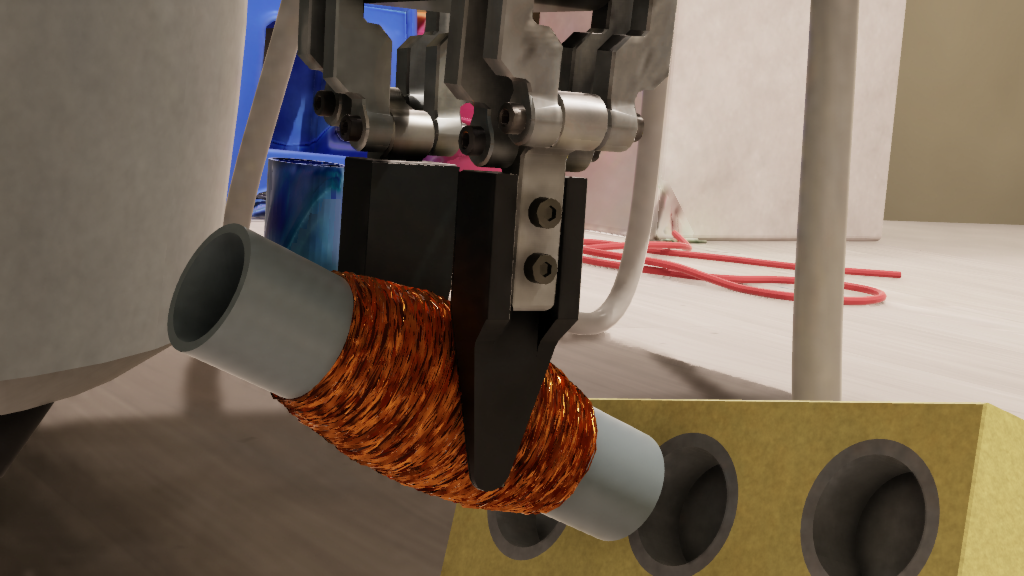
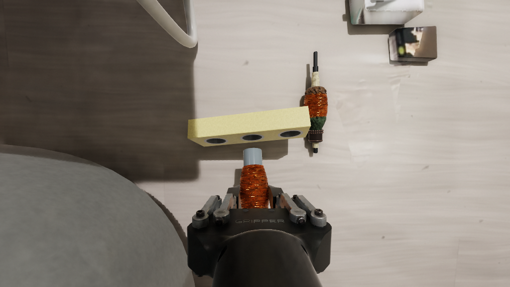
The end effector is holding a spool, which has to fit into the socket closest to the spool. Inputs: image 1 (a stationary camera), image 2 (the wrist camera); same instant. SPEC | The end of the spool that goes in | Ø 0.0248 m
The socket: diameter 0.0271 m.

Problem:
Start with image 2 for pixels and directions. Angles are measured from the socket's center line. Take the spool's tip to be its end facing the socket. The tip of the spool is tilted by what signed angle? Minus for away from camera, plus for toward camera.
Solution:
-5°

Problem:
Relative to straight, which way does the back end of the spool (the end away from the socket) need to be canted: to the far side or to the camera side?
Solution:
Far side

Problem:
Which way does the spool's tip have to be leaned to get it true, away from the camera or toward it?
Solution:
Toward
